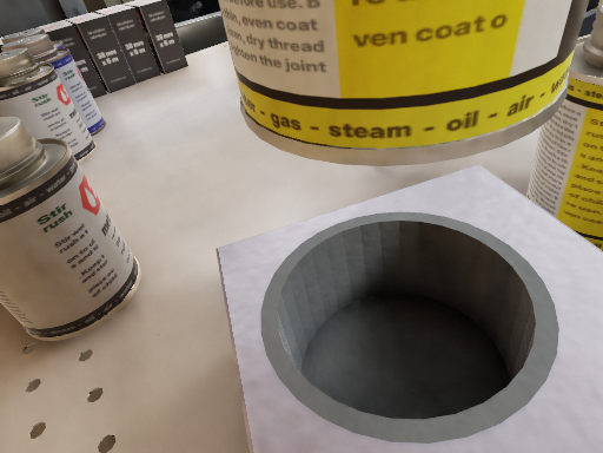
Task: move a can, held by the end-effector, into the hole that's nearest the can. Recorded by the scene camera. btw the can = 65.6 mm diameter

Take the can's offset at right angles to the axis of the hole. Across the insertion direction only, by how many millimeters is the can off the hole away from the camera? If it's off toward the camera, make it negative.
+8.4 mm
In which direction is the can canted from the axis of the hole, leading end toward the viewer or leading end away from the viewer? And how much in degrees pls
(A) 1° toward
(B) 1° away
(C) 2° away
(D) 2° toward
C
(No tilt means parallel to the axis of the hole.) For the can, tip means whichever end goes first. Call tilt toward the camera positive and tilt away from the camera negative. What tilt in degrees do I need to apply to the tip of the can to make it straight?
+2°
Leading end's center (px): (390,84)
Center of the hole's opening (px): (396,296)
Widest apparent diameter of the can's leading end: 324 px
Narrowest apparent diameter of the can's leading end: 129 px
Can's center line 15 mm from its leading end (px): (390,7)
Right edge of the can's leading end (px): (558,71)
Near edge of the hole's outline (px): (400,419)
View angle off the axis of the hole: 41°
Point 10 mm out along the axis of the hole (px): (395,273)
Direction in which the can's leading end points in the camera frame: [0.13, 0.75, 0.64]
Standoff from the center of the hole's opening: 60.1 mm
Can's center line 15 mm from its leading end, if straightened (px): (387,7)
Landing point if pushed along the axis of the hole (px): (397,276)
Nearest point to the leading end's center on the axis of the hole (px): (387,99)
